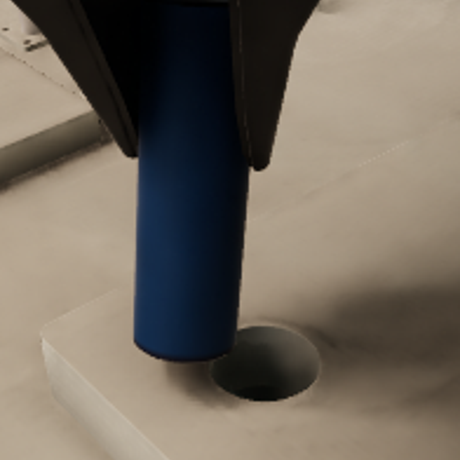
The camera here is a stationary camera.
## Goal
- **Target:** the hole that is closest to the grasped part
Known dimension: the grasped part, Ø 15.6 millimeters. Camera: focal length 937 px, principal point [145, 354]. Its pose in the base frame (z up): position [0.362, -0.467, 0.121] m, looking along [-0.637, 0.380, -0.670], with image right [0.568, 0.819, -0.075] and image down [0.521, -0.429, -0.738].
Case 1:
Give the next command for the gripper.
Swing the grasped part's tail end 5° left and 16° closer to the camera, pivoting on its lower end. Move the grasped part 12.1 mm right and 2.0 mm farther from the camera. Then guide it straight in.

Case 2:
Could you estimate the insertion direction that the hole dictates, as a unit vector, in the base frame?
[0.00, 0.00, -1.00]

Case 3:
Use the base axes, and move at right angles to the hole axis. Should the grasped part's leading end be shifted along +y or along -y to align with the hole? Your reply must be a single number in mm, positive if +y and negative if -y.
+10.8

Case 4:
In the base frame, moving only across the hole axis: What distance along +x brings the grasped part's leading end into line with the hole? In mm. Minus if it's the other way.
+5.7

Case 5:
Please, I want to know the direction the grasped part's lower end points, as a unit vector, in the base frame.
[0.17, -0.24, -0.96]

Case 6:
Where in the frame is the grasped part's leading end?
[184, 341]

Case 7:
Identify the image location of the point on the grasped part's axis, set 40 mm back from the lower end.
[199, 69]

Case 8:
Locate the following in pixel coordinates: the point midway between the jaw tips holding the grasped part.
[197, 127]

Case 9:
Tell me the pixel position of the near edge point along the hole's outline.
[266, 400]

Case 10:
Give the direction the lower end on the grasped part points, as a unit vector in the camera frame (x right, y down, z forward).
[-0.03, 0.90, 0.44]

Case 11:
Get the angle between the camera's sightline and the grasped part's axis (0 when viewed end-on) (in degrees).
65°

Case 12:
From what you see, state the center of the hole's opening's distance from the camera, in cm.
14.7 cm

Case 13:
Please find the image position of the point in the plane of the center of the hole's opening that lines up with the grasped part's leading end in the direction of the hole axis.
[186, 372]
